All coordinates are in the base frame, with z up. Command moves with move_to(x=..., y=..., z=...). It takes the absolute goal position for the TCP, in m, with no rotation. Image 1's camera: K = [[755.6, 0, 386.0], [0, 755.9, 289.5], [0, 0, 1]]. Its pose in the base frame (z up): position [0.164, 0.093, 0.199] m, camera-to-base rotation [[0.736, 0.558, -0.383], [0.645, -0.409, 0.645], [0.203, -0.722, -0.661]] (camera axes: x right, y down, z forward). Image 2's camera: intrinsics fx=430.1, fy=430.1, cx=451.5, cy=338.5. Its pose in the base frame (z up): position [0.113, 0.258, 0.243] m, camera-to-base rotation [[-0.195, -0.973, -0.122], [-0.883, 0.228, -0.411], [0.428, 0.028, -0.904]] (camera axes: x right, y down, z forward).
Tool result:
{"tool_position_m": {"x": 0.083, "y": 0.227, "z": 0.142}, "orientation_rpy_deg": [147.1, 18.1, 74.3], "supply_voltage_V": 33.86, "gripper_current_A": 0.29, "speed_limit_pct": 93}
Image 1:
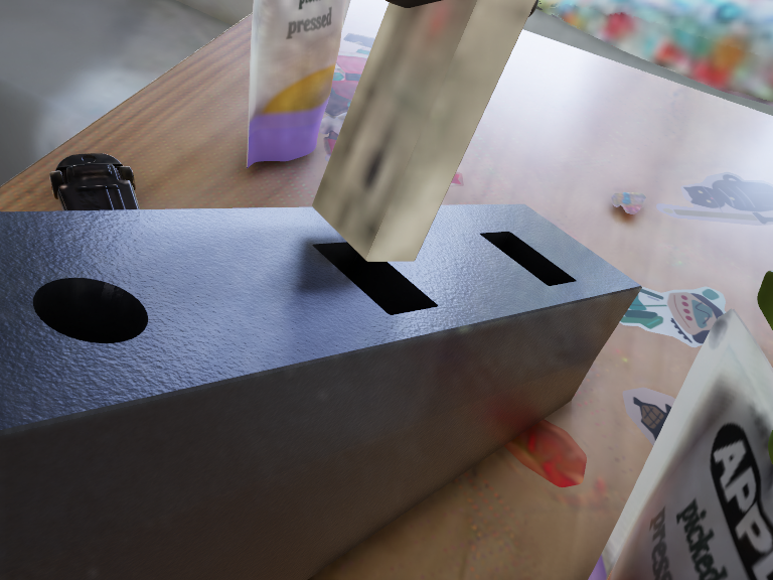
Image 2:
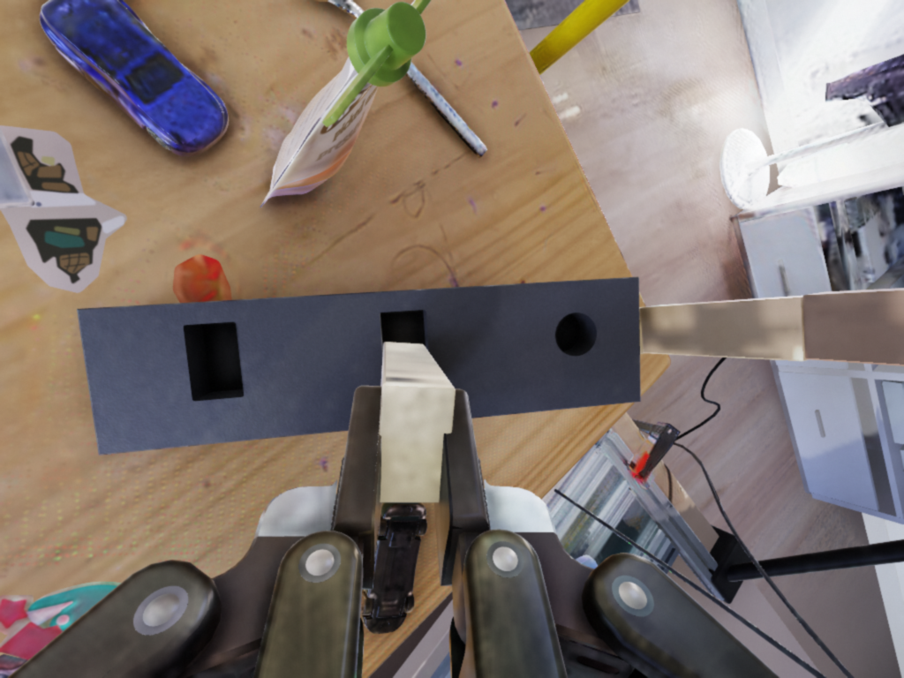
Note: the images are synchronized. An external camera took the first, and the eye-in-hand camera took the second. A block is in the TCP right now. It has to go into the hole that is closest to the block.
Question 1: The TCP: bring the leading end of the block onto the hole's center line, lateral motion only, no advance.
move_to(x=0.093, y=0.224, z=0.143)
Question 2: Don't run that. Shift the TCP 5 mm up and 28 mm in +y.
move_to(x=0.083, y=0.255, z=0.147)
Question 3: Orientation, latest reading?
[147.1, 18.1, 74.3]
